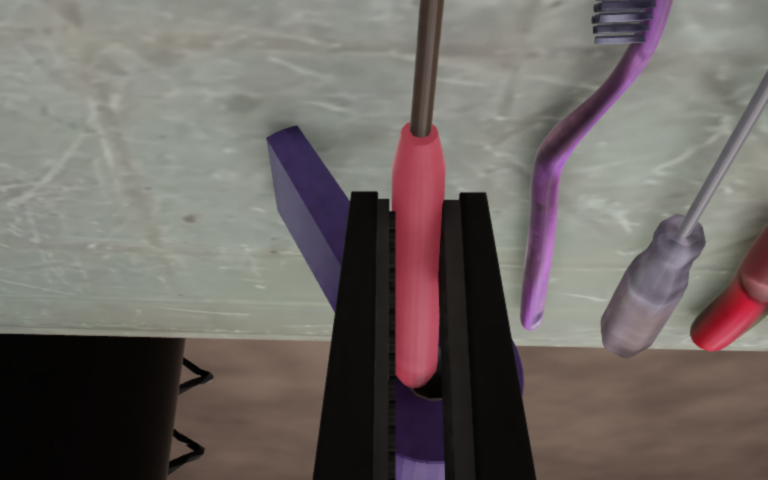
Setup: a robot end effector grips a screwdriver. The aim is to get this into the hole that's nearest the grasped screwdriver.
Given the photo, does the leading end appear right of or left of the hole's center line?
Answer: Left
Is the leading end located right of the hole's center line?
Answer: No
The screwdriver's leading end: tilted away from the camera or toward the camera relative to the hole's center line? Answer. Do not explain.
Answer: Toward
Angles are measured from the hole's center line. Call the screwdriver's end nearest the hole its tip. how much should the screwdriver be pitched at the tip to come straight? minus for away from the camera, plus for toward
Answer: -10°
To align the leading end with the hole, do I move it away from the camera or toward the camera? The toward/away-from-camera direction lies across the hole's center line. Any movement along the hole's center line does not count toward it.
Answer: Away
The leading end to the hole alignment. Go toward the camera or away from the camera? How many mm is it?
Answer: Away, 1.9 mm
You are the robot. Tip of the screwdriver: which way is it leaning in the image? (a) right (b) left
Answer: a
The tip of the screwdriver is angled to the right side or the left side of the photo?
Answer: It is angled to the right side.
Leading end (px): [414, 374]
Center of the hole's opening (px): [433, 373]
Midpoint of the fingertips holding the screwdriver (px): [417, 243]
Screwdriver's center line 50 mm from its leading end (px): [423, 224]
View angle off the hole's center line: 22°
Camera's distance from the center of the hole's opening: 20.2 cm
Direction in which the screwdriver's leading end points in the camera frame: [-0.01, 0.65, 0.76]
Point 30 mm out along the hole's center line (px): [443, 314]
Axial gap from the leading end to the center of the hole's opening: 2.0 mm
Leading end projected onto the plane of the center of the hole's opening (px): [413, 377]
